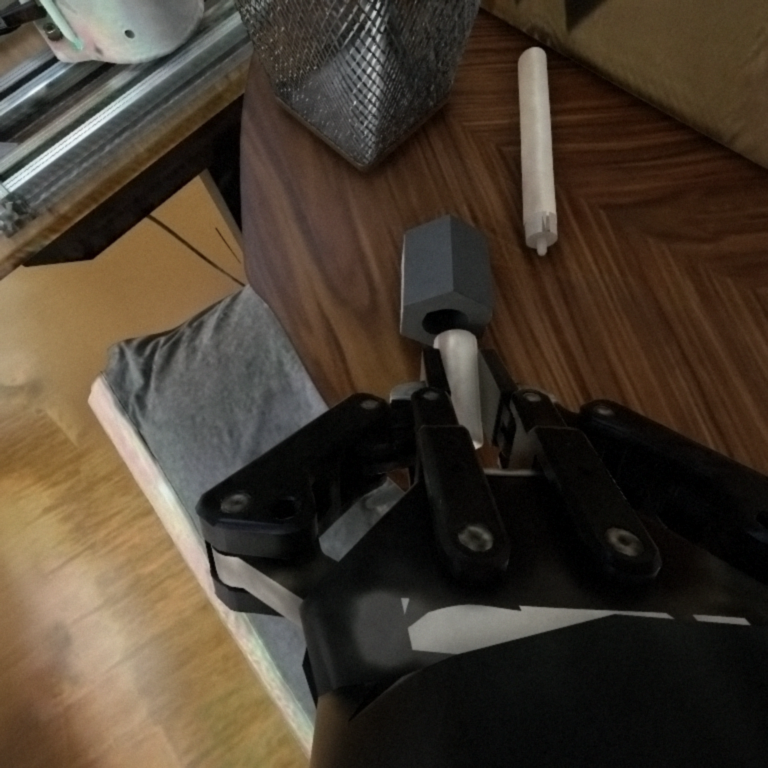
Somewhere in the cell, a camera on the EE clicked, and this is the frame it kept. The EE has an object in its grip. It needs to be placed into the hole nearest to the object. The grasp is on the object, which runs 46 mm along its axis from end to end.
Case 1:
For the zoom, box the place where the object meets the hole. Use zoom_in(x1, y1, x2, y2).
zoom_in(360, 290, 540, 470)
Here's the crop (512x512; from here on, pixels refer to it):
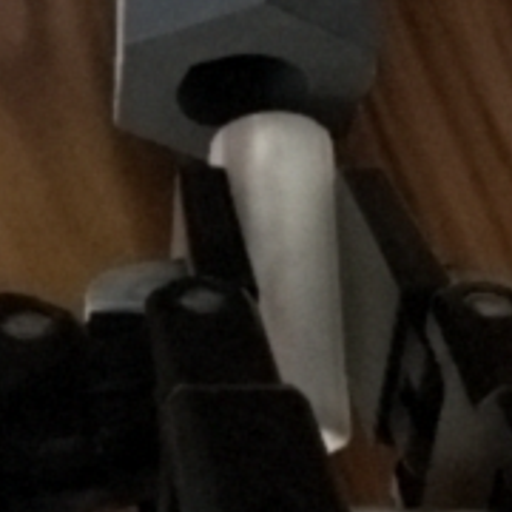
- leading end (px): x=268, y=138
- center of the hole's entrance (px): x=241, y=93
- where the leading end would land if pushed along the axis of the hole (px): x=267, y=125
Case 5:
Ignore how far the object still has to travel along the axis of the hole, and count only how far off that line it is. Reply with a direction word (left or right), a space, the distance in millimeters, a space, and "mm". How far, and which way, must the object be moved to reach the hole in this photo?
left 3 mm
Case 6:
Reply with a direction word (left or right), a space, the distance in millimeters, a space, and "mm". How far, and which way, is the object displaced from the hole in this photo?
right 3 mm
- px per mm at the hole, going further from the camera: 4.1
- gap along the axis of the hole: 2 mm
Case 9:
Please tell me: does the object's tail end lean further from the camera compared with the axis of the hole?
yes
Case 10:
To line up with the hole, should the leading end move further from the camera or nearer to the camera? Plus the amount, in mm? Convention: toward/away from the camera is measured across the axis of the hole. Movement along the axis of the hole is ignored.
9 mm nearer
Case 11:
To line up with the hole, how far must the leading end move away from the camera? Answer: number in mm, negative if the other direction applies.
-9
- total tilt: 4 degrees
